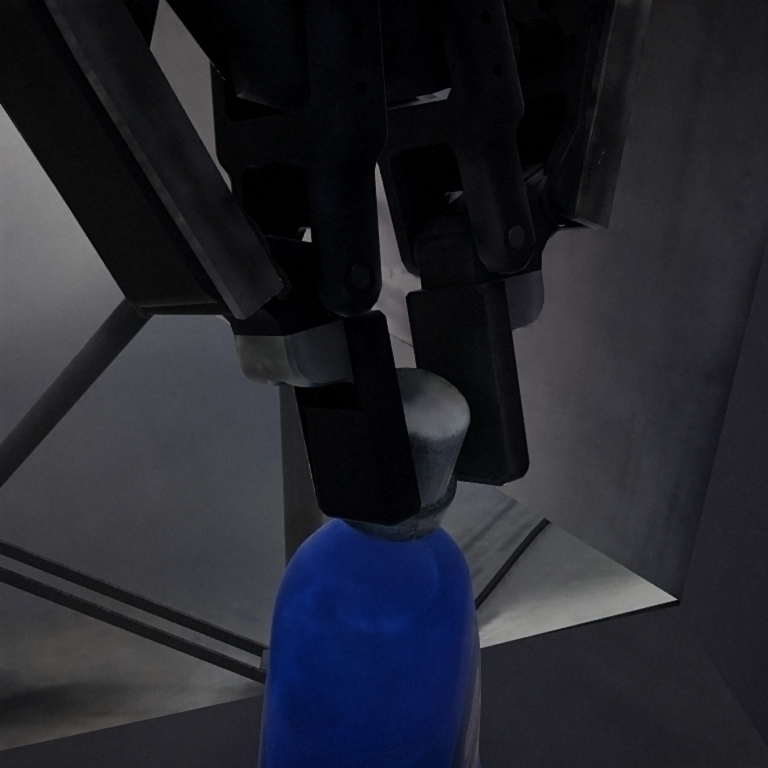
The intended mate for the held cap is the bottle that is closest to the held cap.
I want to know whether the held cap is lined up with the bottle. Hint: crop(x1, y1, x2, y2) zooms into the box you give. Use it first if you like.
crop(270, 350, 530, 610)
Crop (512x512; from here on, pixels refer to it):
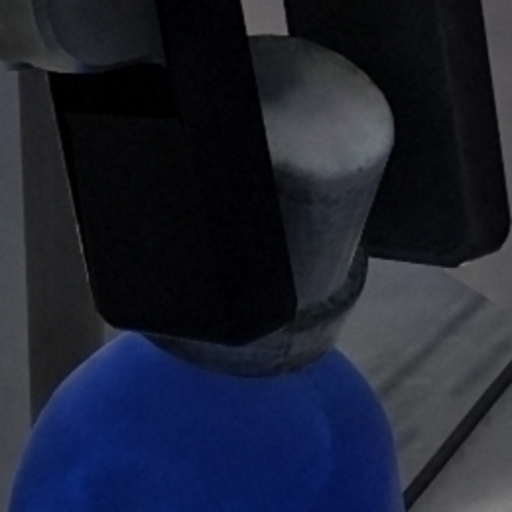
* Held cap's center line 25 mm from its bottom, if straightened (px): [231, 85]
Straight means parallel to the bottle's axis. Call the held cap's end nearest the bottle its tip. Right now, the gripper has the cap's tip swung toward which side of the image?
Left
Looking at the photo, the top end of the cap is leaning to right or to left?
right
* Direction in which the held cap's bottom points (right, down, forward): [-0.27, 0.72, 0.64]
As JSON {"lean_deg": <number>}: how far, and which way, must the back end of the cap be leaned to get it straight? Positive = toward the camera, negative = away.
{"lean_deg": -2.2}
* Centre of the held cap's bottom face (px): [224, 281]
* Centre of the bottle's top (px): [210, 385]
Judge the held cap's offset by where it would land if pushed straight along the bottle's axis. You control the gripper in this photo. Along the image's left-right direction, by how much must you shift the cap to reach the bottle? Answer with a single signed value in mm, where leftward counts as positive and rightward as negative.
+1.1 mm
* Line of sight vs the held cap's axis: 46.0°
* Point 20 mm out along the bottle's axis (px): [215, 235]
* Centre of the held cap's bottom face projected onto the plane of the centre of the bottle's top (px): [222, 336]
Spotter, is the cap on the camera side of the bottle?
No
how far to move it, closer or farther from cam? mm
closer, 6.9 mm
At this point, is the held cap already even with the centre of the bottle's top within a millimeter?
No
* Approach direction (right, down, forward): [-0.02, 0.78, 0.63]
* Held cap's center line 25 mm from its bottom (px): [297, 100]
